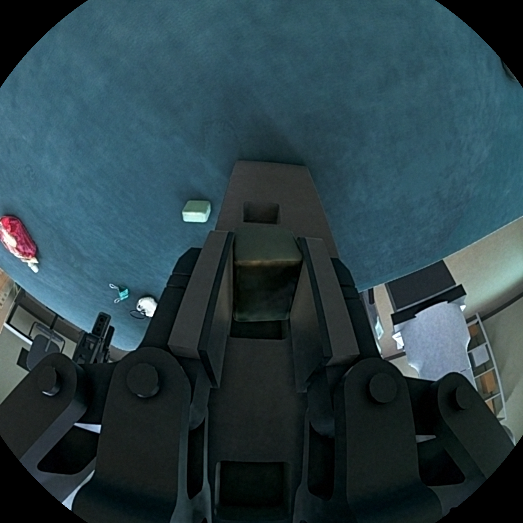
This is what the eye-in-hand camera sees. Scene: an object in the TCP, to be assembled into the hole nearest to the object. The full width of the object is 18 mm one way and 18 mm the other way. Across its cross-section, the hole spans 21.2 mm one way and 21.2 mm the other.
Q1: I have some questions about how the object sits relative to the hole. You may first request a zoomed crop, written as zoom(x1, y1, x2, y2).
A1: zoom(190, 210, 360, 380)
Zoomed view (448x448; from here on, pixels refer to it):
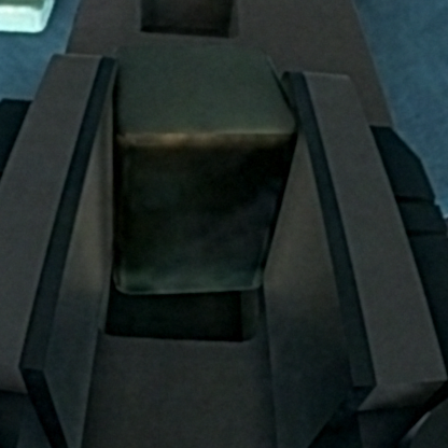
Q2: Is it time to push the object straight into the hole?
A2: Not yet. Tilt the object's tail end 11 degrees toward the viewer, pivoting on its leading end. Roll it 7 degrees clockwise, as seen from its tail end. Then push it straight in.
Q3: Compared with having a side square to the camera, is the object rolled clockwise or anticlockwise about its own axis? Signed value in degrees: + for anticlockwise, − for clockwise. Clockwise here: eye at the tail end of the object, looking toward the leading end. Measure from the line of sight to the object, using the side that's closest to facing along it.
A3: +11
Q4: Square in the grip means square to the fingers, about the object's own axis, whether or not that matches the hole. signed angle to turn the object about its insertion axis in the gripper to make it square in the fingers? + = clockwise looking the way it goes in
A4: +8°
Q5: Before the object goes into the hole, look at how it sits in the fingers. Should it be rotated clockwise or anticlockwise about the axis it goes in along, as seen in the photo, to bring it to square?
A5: It should be rotated clockwise.
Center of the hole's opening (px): [180, 268]
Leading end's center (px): [183, 238]
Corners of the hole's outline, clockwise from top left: [110, 201], [252, 209], [260, 342], [94, 334]
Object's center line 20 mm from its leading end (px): [198, 106]
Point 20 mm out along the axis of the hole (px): [191, 179]
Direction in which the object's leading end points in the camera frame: [-0.08, 0.80, 0.59]
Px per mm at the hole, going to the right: 7.3
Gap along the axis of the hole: 0.0077 m
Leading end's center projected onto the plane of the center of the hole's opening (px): [179, 268]
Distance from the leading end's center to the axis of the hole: 0.0001 m
